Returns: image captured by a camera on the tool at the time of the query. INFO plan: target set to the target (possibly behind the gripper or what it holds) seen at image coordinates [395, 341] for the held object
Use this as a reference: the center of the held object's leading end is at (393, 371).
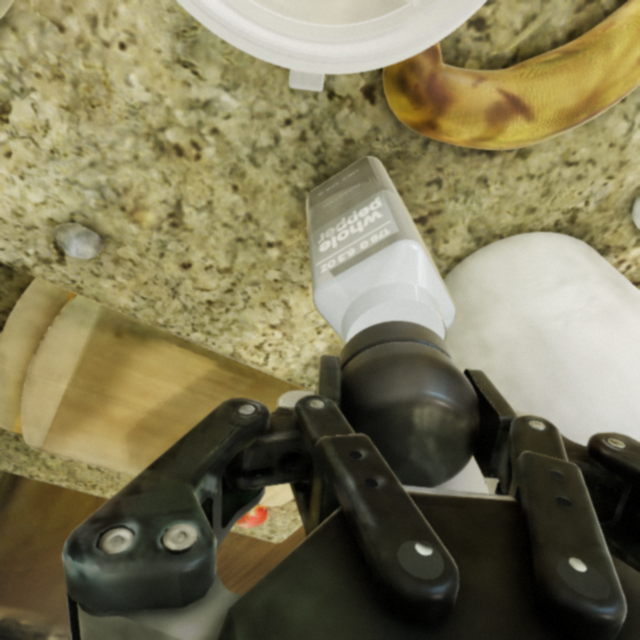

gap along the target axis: 11.1 mm
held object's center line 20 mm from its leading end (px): (399, 403)
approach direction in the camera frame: [-0.05, -0.61, 0.79]
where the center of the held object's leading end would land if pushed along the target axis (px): (388, 352)
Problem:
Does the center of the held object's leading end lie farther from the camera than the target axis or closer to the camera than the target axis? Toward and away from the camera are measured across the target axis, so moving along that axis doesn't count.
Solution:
farther
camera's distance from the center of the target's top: 18.6 cm
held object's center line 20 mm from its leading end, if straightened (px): (403, 409)
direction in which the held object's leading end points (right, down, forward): [0.04, -0.49, 0.87]
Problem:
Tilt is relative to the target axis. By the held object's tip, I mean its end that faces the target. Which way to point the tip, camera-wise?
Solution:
Toward the camera.
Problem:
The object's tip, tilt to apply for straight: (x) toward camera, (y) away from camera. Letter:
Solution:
x
